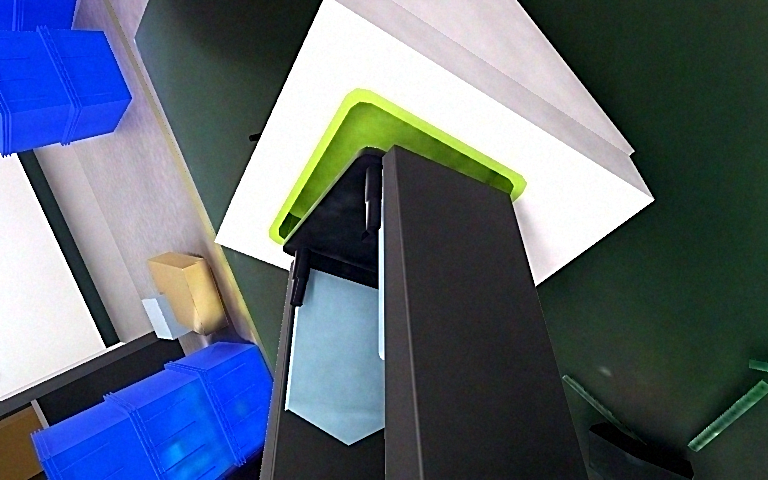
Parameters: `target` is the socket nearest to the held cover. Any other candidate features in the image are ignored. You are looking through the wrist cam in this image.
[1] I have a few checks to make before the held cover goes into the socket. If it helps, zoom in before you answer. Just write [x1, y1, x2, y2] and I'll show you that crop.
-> [180, 0, 600, 420]
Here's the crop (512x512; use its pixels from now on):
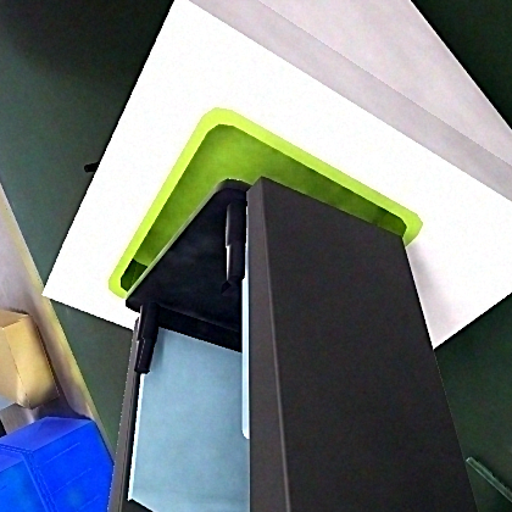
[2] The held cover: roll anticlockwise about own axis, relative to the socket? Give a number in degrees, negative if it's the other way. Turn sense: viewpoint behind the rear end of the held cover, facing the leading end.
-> -2
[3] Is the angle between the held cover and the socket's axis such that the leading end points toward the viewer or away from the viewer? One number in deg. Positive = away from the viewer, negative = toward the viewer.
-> -10
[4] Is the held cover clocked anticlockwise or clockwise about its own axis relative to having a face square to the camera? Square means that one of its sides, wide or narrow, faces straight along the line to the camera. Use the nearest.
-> clockwise
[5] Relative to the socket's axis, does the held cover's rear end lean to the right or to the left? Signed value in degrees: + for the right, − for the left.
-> 1
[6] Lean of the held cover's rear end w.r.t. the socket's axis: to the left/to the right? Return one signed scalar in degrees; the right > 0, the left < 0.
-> 1
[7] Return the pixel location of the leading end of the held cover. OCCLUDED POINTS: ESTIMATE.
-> (254, 277)
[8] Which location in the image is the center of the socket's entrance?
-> (254, 259)
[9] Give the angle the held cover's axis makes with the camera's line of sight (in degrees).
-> 54°
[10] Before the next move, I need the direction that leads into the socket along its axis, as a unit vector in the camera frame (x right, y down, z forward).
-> [0.04, -0.72, 0.70]
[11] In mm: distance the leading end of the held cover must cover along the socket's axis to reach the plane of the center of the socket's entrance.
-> 5.7 mm
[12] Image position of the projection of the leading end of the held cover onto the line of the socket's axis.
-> (253, 278)
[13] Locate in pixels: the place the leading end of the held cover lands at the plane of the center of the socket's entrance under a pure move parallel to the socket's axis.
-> (255, 258)
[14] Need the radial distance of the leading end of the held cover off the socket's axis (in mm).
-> 0.2 mm
